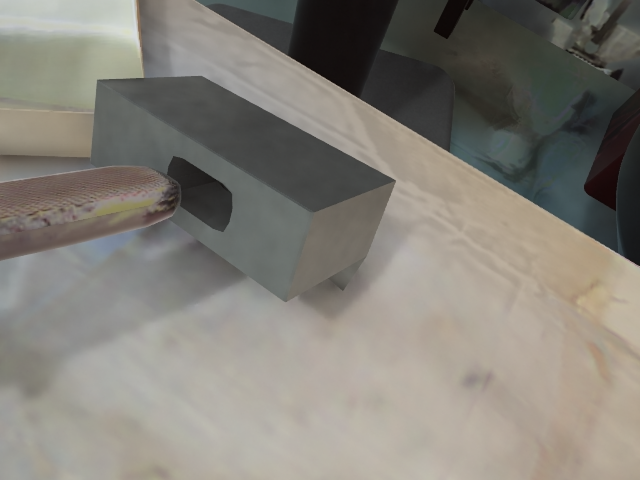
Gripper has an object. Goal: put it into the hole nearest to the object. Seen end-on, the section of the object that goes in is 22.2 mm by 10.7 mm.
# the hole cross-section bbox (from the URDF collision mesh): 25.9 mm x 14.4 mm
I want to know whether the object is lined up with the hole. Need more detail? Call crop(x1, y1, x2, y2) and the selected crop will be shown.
crop(10, 70, 250, 310)
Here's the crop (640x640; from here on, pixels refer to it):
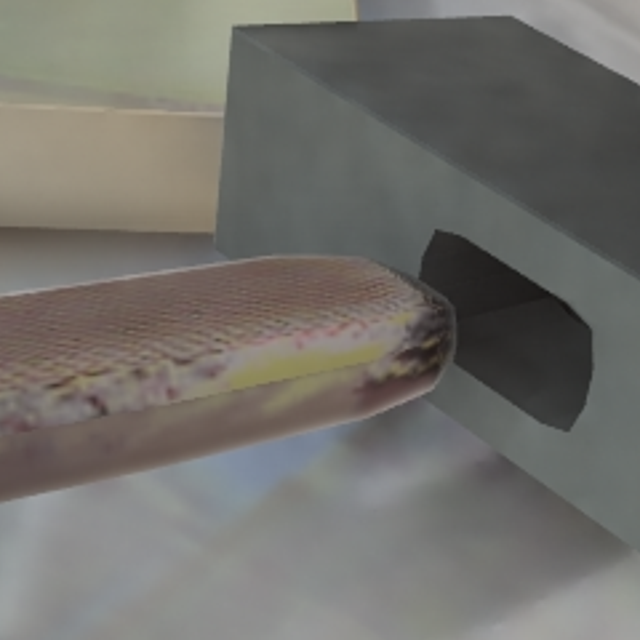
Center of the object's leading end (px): [428, 316]
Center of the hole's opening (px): [501, 329]
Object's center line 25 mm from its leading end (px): [170, 359]
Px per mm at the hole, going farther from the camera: 6.4
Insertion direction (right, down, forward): [0.57, -0.26, 0.78]
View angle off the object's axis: 64°
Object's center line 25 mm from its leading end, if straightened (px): [200, 371]
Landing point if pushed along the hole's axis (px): [497, 299]
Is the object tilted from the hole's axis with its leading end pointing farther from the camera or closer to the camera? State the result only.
Closer
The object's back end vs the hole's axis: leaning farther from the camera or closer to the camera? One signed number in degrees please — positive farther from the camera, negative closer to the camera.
12
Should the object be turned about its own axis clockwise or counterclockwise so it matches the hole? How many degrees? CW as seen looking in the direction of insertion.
Clockwise, 9°
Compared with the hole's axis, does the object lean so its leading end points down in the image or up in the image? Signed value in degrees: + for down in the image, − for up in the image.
4
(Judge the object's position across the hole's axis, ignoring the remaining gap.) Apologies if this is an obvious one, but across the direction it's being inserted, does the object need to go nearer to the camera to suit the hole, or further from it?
further
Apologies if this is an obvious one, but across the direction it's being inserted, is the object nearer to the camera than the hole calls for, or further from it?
nearer
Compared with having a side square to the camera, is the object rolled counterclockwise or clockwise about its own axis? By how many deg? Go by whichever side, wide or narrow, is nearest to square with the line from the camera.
Clockwise, 25°
